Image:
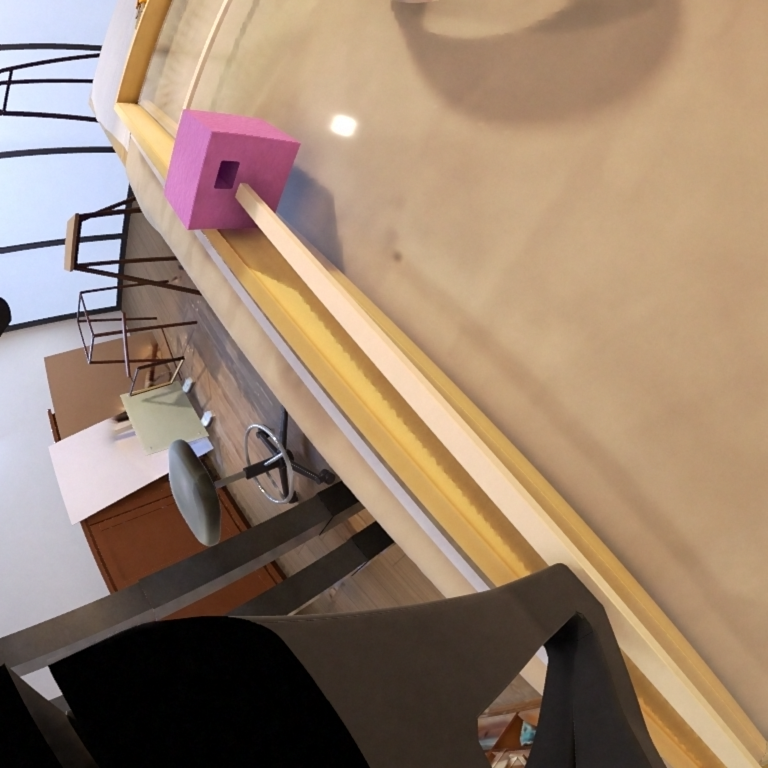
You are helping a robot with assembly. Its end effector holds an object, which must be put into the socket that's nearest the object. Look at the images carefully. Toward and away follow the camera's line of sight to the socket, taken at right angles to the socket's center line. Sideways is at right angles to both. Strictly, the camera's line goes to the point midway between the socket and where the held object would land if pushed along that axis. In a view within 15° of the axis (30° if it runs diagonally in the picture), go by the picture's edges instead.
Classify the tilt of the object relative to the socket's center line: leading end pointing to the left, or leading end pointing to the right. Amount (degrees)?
right, 1 degree
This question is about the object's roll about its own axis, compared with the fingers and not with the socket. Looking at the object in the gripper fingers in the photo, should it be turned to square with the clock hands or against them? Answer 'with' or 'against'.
with
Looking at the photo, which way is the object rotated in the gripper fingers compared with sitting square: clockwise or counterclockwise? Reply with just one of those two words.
counterclockwise
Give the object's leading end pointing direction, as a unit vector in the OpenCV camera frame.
[-0.60, -0.70, 0.39]
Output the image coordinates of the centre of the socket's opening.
[226, 175]
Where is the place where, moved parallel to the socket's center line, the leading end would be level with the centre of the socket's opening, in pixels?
[239, 188]
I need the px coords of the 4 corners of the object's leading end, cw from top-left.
[239, 182], [247, 183], [242, 198], [234, 197]
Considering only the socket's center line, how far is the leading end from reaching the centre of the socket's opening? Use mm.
2 mm
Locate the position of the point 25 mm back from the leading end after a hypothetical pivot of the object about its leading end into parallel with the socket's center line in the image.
[273, 221]
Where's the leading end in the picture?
[241, 190]
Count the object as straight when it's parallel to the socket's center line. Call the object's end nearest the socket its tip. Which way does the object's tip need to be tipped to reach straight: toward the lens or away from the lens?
Toward the lens, by 3°.
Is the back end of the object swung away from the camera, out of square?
No
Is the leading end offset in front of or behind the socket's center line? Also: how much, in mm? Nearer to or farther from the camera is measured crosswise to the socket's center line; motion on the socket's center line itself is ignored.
behind, 8 mm
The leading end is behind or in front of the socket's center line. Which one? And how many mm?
behind, 8 mm
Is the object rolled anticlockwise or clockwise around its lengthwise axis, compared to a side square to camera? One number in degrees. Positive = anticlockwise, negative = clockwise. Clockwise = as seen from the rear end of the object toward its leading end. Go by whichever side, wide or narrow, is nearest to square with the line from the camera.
33
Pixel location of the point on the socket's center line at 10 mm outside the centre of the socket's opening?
[237, 185]
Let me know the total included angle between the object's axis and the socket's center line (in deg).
3 degrees
